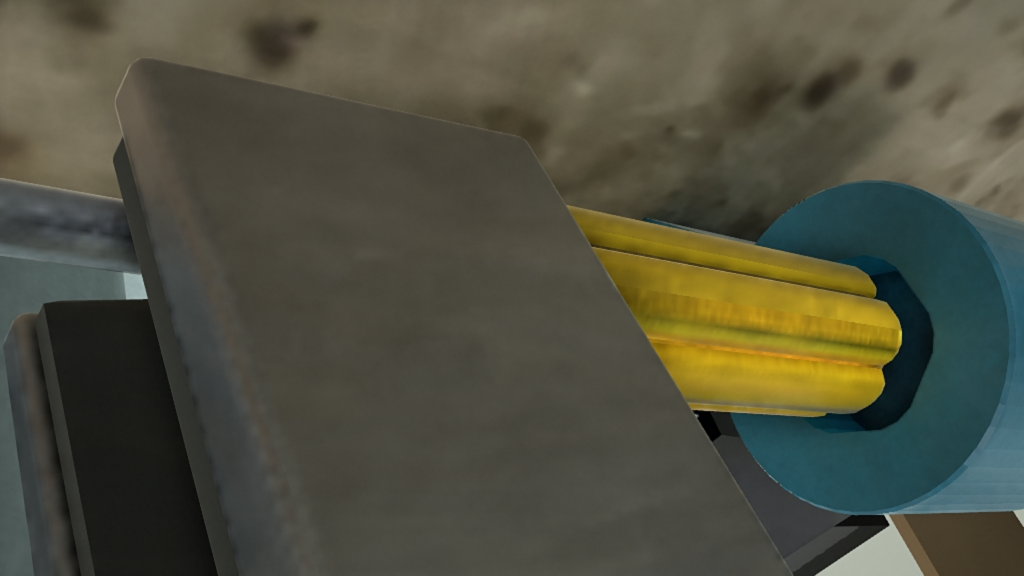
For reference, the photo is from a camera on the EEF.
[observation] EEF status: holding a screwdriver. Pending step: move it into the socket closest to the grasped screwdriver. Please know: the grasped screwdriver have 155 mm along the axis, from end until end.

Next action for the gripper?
It's lined up and straight, so push it straight in.
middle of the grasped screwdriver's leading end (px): (841, 342)
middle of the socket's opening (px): (847, 344)
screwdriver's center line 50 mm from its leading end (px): (479, 292)
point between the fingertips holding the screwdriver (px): (273, 245)
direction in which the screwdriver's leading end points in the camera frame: [0.78, 0.11, 0.61]
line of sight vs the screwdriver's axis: 35.0°
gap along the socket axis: 0.9 mm
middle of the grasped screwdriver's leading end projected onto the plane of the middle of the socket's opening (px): (846, 343)
